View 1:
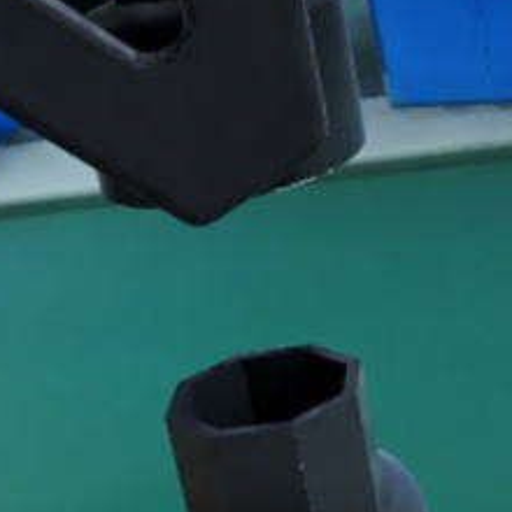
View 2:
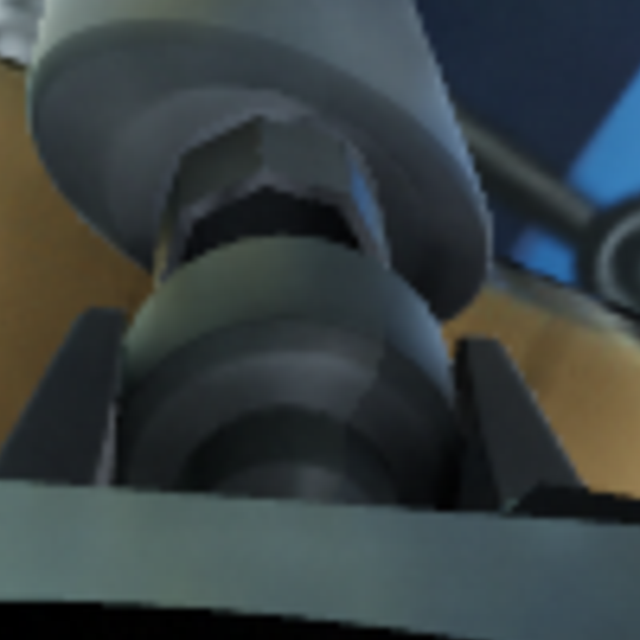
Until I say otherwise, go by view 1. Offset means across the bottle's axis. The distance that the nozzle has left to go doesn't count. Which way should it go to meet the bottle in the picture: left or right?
Left
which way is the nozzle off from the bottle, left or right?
right
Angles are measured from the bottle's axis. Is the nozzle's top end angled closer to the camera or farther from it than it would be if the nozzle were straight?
It's angled farther from the camera.
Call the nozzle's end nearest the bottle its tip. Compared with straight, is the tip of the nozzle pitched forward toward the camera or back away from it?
The tip is pitched forward toward the camera.
